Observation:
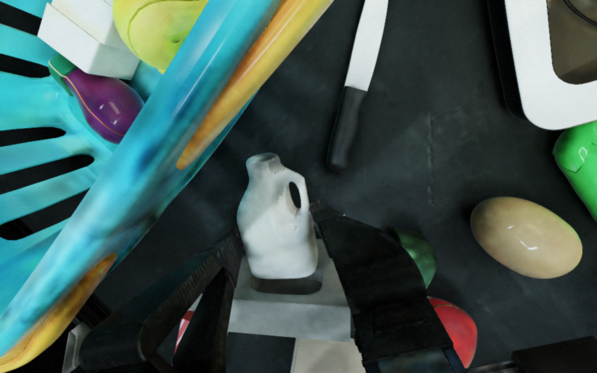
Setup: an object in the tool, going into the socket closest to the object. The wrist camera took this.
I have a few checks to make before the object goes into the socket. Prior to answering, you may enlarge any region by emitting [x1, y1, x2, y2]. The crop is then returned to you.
[190, 100, 390, 300]
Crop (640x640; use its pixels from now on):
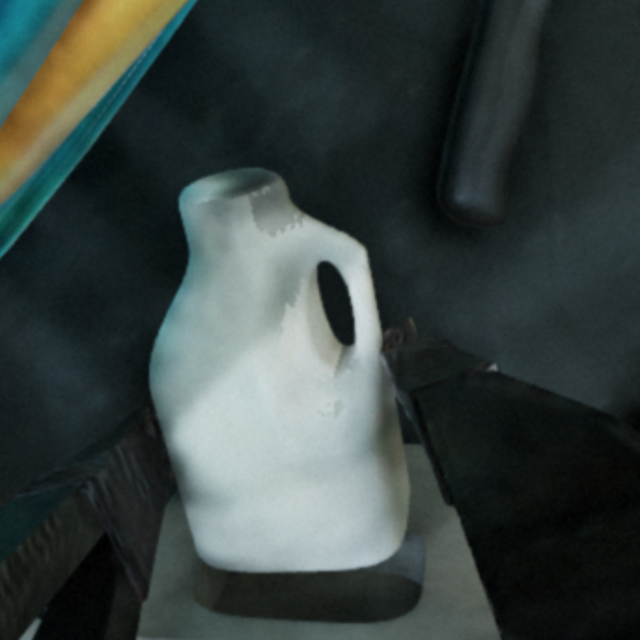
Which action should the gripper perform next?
Tilt the object's rear end 7° to the right and 7° further from the camera, pivoting on its leading end. Shift the object 5.3 mm nearer to the camera. Then guide it straight in.
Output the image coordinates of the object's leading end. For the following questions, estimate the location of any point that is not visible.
[307, 523]
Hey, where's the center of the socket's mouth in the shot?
[312, 566]
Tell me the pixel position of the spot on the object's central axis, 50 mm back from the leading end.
[256, 297]
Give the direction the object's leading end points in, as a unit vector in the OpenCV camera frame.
[0.16, 0.91, 0.38]
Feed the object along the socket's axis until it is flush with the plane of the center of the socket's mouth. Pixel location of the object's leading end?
[309, 551]
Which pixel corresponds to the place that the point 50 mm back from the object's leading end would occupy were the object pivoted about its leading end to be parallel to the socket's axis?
[288, 282]
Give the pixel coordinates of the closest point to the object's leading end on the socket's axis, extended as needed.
[310, 538]
